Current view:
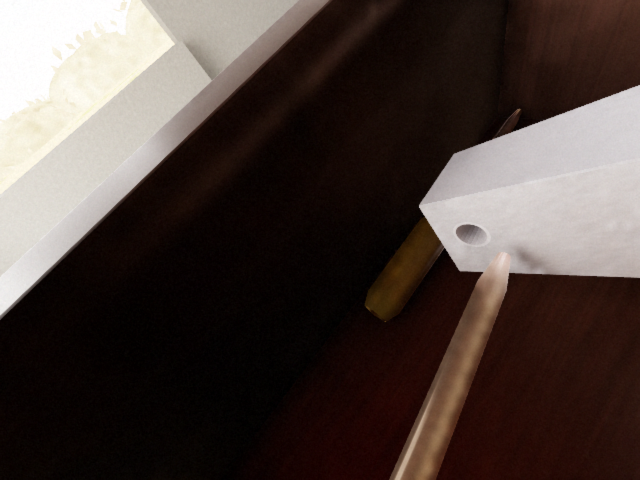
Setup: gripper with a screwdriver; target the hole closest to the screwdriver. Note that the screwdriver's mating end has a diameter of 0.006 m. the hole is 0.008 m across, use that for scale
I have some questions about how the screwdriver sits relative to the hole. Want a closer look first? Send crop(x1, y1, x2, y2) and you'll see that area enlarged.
crop(410, 160, 620, 370)
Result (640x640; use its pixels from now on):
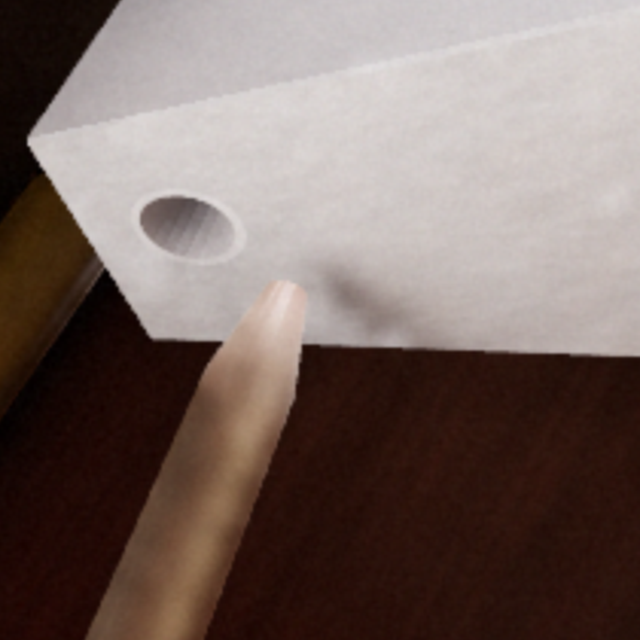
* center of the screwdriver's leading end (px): (285, 292)
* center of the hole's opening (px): (185, 228)
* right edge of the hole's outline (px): (234, 243)
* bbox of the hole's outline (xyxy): [139, 195, 235, 259]
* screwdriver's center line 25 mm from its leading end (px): (180, 547)
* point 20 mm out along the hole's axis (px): (103, 392)
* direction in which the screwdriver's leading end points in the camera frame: [0.59, -0.69, 0.41]
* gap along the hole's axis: 4.6 mm
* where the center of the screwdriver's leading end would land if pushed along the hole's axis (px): (300, 255)

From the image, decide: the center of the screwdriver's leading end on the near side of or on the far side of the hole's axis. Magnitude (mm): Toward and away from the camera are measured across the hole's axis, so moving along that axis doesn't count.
near side, 1.0 mm

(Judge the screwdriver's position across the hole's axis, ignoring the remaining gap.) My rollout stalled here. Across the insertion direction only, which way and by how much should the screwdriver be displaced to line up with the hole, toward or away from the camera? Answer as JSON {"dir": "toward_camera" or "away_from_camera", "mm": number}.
{"dir": "away_from_camera", "mm": 1.0}

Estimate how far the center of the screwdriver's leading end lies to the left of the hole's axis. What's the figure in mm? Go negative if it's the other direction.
-8.9

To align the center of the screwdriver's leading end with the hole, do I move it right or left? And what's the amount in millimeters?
left, 8.9 mm

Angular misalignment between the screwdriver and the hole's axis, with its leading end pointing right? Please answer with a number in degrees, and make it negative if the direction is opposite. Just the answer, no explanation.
0
